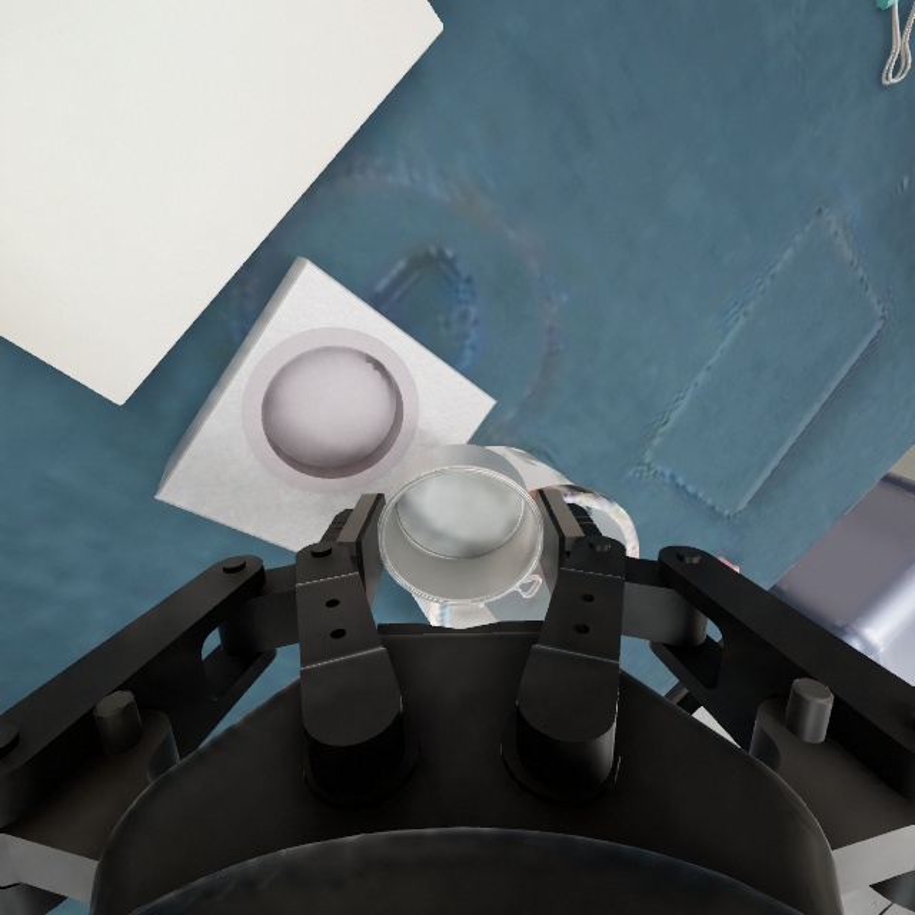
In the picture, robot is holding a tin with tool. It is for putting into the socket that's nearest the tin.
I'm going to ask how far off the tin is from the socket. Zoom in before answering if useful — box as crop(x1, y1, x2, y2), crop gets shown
crop(140, 210, 660, 730)
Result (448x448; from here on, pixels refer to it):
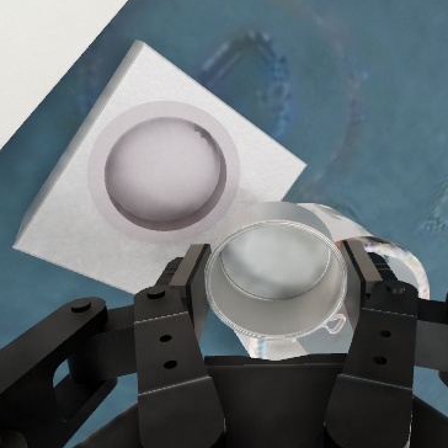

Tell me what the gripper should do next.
Swing the tin's rear end 21 degrees right, pivoting on its leading end. Move the tin 33.8 mm left and 25.3 mm up in the image. Then slide it straight in.

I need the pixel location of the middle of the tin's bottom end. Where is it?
(275, 253)

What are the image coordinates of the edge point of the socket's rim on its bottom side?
(174, 230)

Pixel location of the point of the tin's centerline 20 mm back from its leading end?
(275, 283)

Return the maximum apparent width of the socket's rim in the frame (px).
123 px

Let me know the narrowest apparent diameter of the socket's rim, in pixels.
114 px

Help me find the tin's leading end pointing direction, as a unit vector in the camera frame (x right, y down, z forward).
[-0.01, -0.43, 0.90]

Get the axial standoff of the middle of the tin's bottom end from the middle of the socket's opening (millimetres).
34.5 mm

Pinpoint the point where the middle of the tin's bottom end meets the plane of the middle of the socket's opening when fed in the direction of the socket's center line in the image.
(247, 219)

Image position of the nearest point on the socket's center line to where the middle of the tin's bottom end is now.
(184, 208)

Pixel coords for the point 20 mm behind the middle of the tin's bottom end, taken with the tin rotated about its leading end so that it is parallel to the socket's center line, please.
(296, 280)

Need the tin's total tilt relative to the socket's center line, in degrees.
21 degrees
